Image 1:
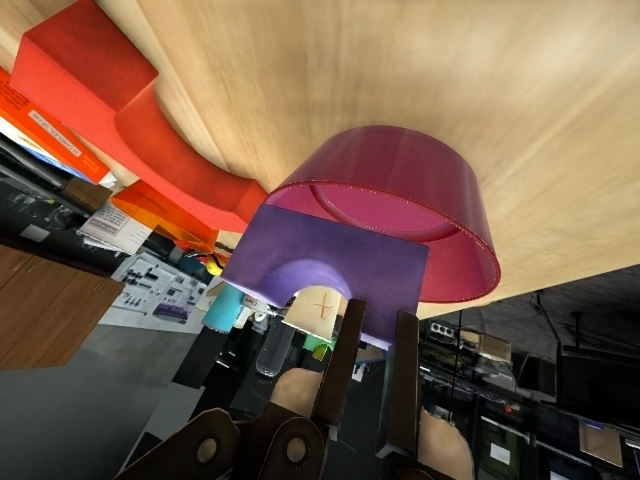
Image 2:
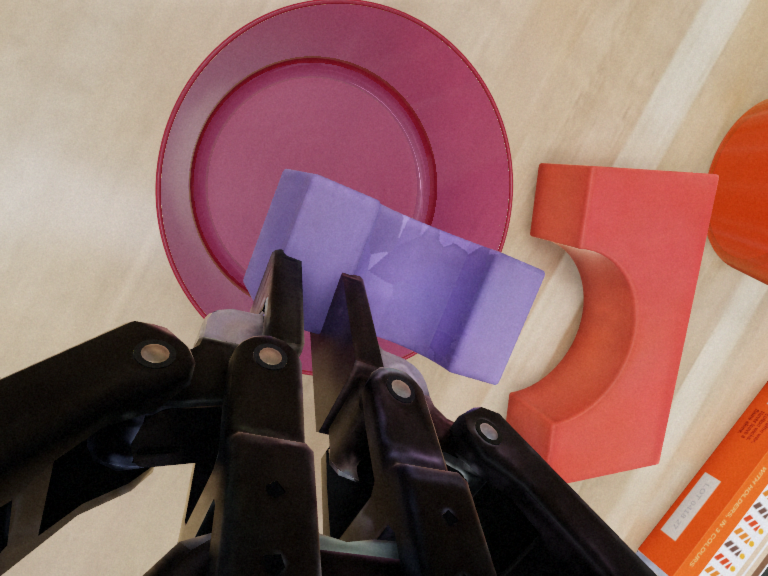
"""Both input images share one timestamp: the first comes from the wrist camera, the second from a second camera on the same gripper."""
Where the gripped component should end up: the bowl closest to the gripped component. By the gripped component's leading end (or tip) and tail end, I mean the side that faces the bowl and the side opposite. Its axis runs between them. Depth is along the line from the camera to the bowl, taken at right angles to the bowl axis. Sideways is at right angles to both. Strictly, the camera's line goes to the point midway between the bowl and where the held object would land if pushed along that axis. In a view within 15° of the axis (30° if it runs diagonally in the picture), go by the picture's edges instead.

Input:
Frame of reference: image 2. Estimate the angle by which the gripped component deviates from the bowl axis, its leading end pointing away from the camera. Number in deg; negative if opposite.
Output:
1

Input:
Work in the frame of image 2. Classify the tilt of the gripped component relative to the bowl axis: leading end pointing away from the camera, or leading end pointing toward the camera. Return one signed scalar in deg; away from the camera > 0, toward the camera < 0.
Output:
1

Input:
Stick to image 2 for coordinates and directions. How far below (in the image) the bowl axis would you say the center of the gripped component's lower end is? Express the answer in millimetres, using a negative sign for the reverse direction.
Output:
16

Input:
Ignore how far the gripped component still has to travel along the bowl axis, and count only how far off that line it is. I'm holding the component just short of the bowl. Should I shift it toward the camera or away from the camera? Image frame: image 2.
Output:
I should shift it toward the camera.

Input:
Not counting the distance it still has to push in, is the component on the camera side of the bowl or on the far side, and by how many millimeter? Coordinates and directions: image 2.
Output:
On the far side, 13 mm.

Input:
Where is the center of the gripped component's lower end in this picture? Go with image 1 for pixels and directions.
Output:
x=339, y=240

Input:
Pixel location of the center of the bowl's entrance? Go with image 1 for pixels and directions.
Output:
x=362, y=258

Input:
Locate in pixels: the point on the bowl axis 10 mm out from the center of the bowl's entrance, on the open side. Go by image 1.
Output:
x=356, y=275

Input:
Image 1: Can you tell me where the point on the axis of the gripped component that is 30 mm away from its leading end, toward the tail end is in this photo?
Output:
x=317, y=298

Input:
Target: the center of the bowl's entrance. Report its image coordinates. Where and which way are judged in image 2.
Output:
x=356, y=204

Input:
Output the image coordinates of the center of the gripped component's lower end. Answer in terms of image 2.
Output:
x=369, y=264

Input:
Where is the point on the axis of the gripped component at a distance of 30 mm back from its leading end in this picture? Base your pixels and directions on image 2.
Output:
x=405, y=285

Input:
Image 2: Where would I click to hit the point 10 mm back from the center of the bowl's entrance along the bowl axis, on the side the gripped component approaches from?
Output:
x=367, y=207

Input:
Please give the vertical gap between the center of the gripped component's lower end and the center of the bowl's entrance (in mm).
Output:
1 mm

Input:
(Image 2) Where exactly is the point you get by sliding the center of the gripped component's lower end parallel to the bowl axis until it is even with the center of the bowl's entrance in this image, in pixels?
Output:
x=369, y=264

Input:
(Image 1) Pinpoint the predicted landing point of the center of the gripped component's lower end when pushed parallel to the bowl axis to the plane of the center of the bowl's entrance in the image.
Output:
x=340, y=238

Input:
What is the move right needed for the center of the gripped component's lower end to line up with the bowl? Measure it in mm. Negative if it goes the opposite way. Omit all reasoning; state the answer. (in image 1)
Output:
14

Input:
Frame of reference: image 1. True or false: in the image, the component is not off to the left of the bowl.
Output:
False
